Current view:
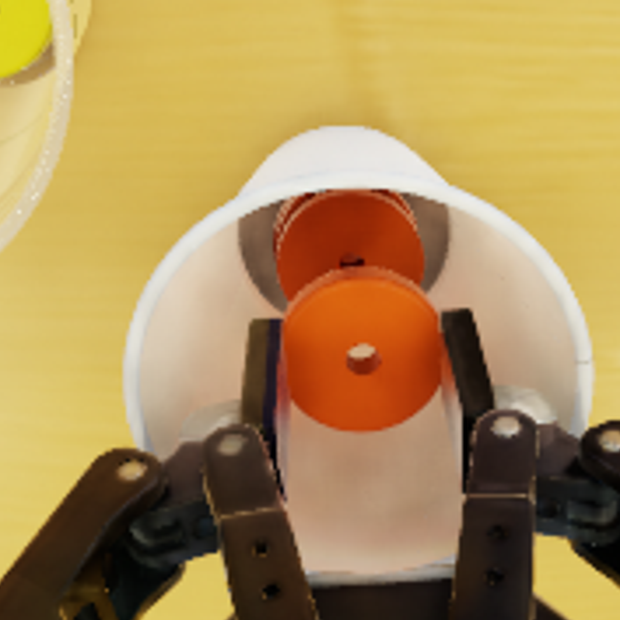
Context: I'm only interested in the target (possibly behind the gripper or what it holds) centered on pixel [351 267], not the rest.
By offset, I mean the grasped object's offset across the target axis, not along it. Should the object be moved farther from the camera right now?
No
